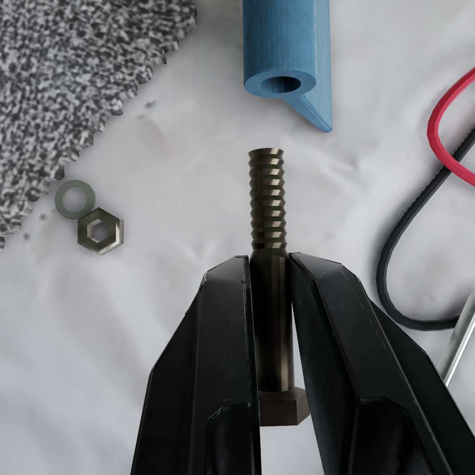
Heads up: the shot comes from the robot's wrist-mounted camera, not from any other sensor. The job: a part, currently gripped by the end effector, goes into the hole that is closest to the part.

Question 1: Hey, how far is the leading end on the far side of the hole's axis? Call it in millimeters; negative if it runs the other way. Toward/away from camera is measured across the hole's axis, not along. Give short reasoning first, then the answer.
Leading end at (265, 153), hole at (280, 85)
Gap along the axis ≈ 17.0 mm
Pushed straight in, it lands at (264, 81)
Its miss has a component of 4.5 px closer to the camera
Scale that way ≈ 1.71 px/mm
Offset = 4.5 / 1.71 = 2.6 mm
Final answer: -2.6
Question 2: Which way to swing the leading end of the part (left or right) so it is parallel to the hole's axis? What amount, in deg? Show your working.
Leading end at (265, 153)
50 mm back along its center line: (273, 373)
If it were straight, that would be at (269, 371)
The difference has a component of 4.1 px right
At about 4.48 px/mm, that's 4.1 / 4.48 = 0.9 mm
Its tail end leans asin(0.9 / 50) = 1° that way, so its leading end points left
Final answer: 1° right
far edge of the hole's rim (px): (279, 93)
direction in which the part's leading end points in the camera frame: [-0.03, -1.00, 0.08]
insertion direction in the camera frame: [-0.01, -1.00, 0.05]
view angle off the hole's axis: 68°
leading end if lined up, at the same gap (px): (281, 155)
